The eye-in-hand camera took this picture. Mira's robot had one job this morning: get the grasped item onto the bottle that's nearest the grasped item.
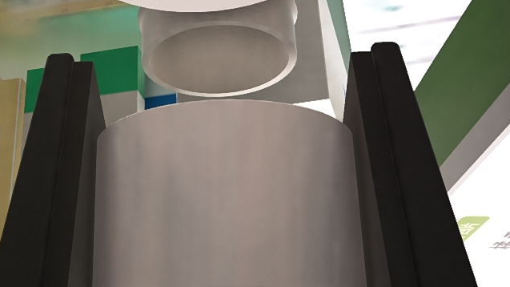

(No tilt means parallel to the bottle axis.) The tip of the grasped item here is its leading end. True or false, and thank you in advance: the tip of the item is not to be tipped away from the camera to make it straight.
False
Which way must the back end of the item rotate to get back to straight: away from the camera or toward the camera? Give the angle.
Toward the camera, 5°
